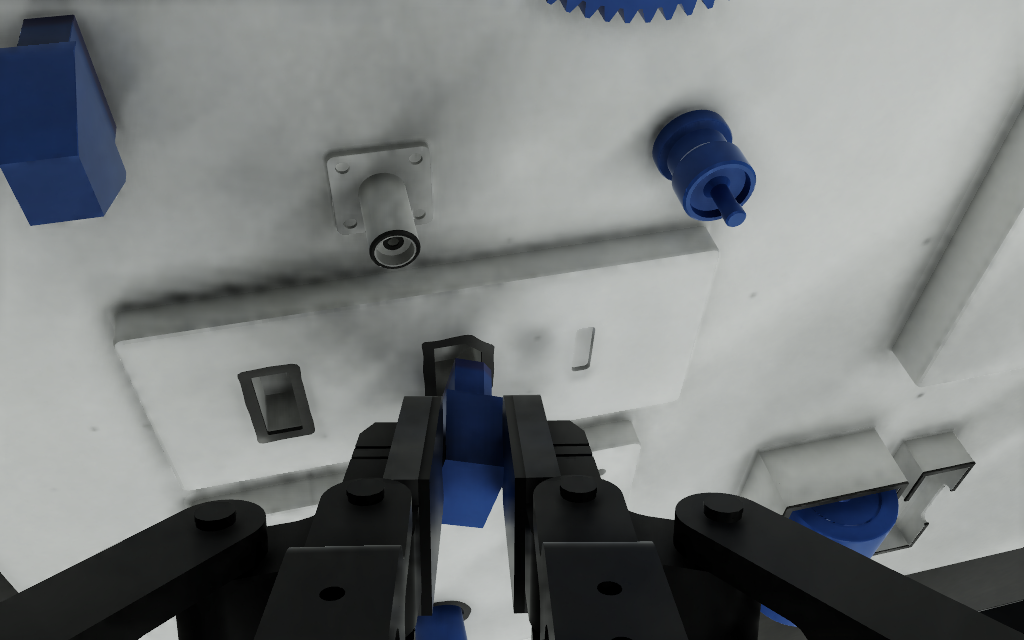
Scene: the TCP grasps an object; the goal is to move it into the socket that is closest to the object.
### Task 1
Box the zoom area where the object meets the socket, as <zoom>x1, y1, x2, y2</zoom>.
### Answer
<zoom>360, 300, 580, 520</zoom>
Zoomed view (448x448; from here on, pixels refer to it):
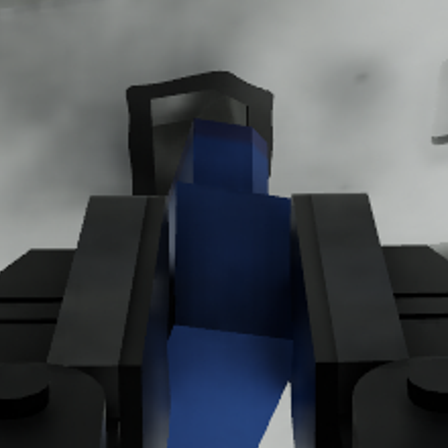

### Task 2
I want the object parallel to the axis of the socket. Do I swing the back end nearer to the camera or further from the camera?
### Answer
further

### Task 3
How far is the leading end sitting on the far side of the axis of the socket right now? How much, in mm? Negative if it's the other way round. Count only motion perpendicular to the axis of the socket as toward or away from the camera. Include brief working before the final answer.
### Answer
Leading end at (214, 176), socket at (201, 149)
Gap along the axis ≈ 3.4 mm
Pushed straight in, it lands at (207, 151)
Its miss has a component of 3.3 px further from the camera
Scale that way ≈ 5.95 px/mm
Offset = 3.3 / 5.95 = 0.6 mm
So: 0.6

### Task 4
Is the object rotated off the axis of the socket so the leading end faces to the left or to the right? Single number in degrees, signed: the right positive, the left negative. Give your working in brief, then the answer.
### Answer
Leading end at (214, 176)
20 mm back along its center line: (213, 339)
If it were straight, that would be at (256, 339)
The difference has a component of 41.0 px to the left
At about 10.59 px/mm, that's 41.0 / 10.59 = 3.9 mm
Its back end leans asin(3.9 / 20) = 11° that way, so its leading end points to the right
So: 11
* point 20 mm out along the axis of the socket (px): (242, 308)
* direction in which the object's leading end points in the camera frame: [-0.04, -0.71, 0.70]
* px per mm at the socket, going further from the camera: 6.0
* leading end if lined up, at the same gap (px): (207, 175)
